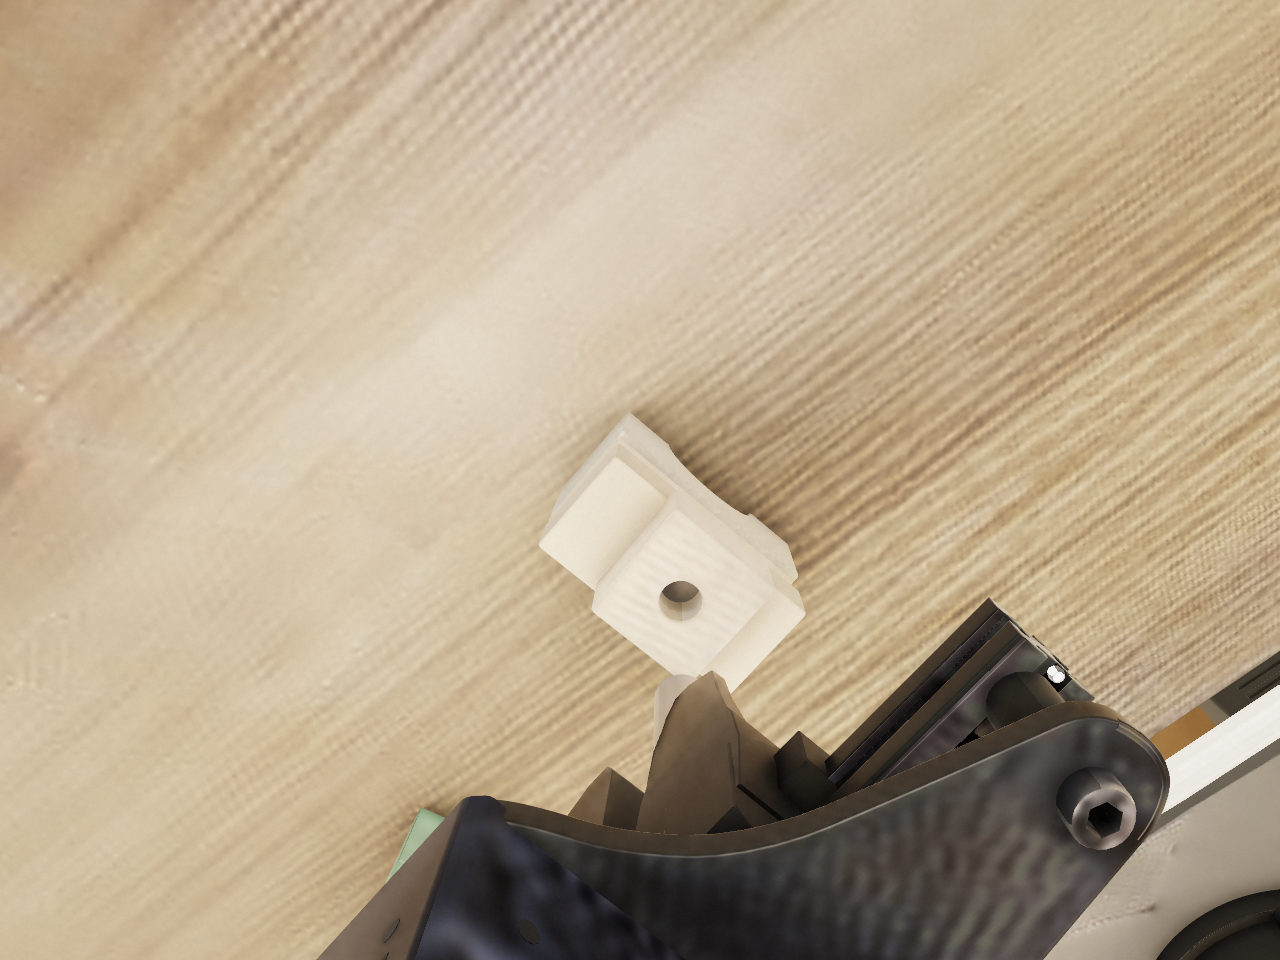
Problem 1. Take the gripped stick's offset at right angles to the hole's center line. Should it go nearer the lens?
No
